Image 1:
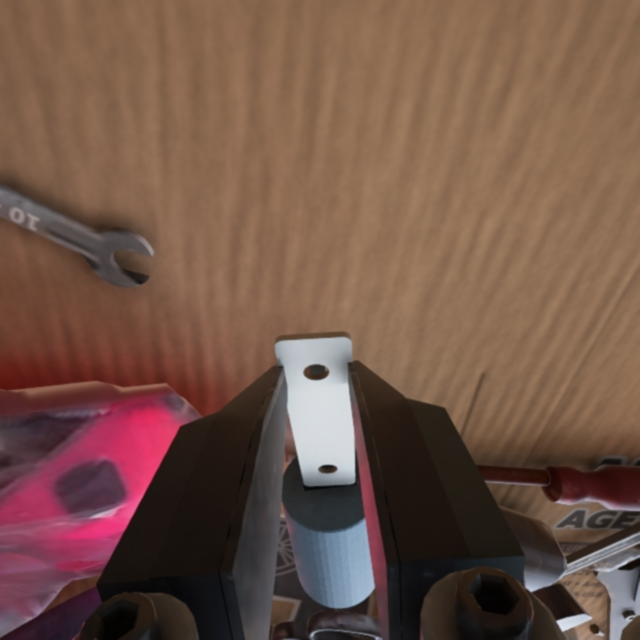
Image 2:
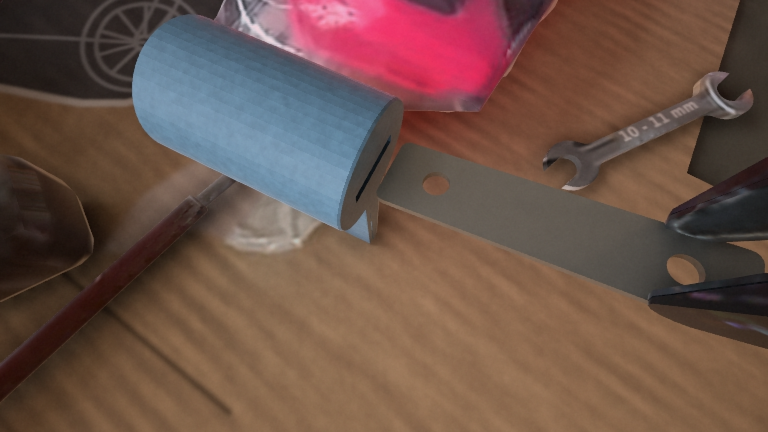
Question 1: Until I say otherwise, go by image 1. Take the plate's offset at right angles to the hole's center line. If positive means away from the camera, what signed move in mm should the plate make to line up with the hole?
+2.7 mm
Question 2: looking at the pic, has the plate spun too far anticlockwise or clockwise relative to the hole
clockwise
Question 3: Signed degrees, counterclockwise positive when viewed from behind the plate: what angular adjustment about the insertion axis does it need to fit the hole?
+4
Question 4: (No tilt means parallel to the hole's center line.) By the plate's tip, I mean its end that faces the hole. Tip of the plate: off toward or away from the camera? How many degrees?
Away, 11°
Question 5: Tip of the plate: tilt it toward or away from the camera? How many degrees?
Toward, 11°
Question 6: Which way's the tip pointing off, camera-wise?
Away from the camera.
